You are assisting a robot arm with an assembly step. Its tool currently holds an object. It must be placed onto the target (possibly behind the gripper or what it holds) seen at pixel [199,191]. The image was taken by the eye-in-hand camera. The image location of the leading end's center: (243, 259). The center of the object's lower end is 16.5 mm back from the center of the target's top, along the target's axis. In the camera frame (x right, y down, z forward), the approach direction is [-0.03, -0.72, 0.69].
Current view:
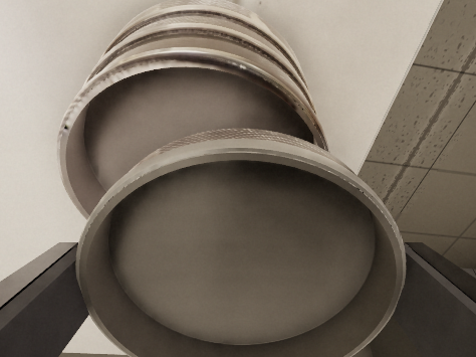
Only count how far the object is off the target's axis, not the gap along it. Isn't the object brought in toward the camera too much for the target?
No
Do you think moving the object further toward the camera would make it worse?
No
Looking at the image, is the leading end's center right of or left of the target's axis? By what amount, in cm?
1.18 cm right
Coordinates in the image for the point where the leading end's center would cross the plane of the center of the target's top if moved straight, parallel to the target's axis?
(242, 211)
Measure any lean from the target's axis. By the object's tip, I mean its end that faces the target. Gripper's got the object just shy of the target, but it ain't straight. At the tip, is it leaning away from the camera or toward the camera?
Away
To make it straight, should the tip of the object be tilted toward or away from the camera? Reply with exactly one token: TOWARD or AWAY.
TOWARD
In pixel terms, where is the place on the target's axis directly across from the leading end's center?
(193, 239)
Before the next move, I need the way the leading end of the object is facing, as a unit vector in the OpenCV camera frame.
[-0.03, -0.56, 0.83]
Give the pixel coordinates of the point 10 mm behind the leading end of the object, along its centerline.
(243, 289)
